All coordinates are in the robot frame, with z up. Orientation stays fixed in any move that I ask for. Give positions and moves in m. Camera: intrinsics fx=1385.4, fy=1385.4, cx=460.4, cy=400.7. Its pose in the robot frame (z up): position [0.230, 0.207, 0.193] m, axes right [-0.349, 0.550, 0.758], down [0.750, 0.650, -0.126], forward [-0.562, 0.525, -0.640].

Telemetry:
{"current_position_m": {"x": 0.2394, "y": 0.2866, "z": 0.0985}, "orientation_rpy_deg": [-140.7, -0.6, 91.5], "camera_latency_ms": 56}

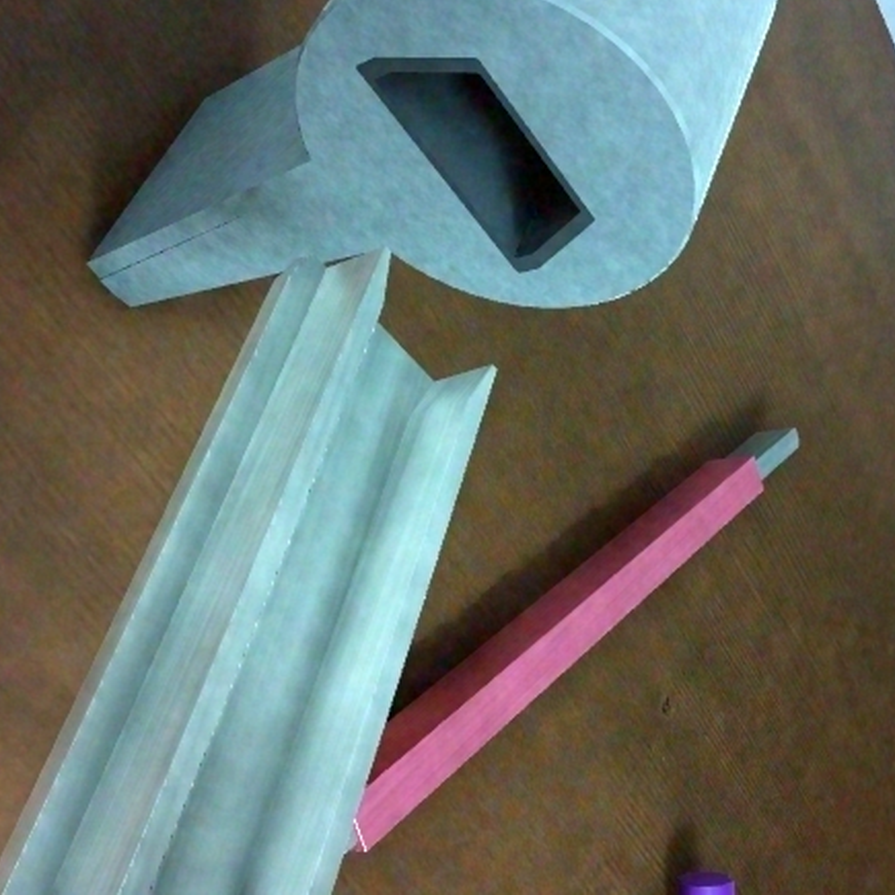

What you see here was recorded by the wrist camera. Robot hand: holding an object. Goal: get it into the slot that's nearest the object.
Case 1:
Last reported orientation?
[-140.7, -0.6, 91.5]

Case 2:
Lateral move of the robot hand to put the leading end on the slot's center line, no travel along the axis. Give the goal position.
{"x": 0.2394, "y": 0.2863, "z": 0.0986}

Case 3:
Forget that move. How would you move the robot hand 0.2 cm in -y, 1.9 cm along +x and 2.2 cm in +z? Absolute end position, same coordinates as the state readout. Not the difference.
{"x": 0.2584, "y": 0.2846, "z": 0.1205}
